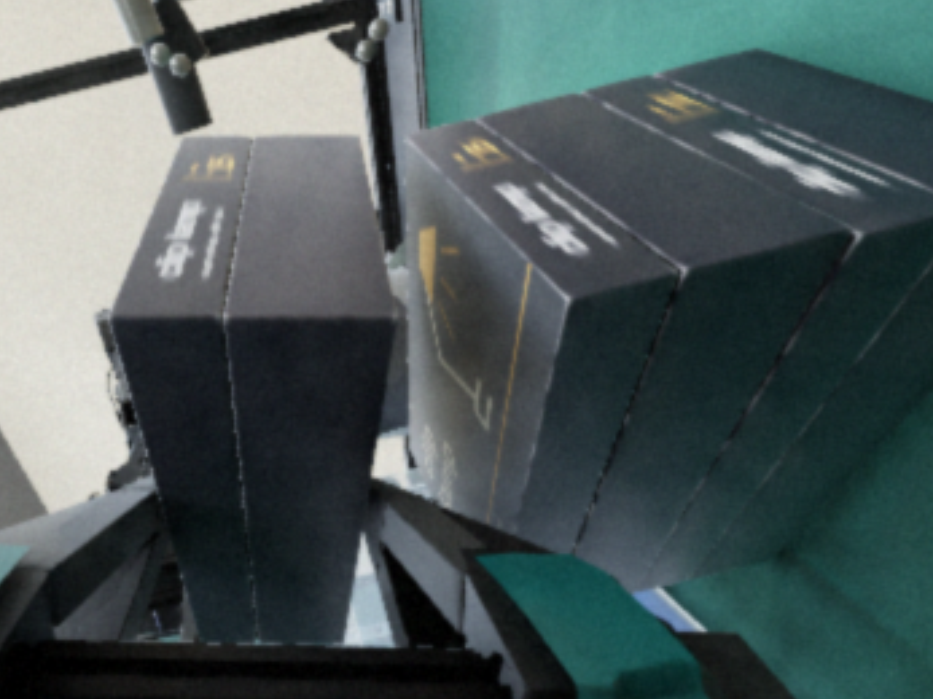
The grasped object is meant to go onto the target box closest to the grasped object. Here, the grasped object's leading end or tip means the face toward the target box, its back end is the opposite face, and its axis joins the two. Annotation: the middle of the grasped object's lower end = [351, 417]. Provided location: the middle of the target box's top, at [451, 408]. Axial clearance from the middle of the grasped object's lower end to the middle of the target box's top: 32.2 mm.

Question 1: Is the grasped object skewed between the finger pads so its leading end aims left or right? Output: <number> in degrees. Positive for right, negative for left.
89
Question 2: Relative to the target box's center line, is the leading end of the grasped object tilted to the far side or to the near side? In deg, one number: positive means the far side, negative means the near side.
0
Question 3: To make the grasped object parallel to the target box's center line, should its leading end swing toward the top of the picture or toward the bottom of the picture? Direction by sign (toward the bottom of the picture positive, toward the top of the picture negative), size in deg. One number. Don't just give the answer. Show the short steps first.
Leading end at [351, 417]
50 mm back along its center line: [196, 416]
If it were straight, that would be at [199, 454]
The difference has a component of 37.7 px toward the top of the picture
At about 3.1 px/mm, that's 37.7 / 3.1 = 12.2 mm
Its back end leans asin(12.2 / 50) = 14° that way, so its leading end points toward the bottom of the picture
Answer: -14
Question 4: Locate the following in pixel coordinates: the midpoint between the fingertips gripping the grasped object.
[270, 481]
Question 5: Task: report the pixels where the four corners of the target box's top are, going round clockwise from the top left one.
[403, 133], [566, 300], [490, 633], [409, 448]
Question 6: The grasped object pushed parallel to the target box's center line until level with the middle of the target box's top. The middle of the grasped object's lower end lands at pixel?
[449, 393]
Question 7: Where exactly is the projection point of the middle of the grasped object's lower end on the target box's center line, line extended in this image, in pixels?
[354, 432]
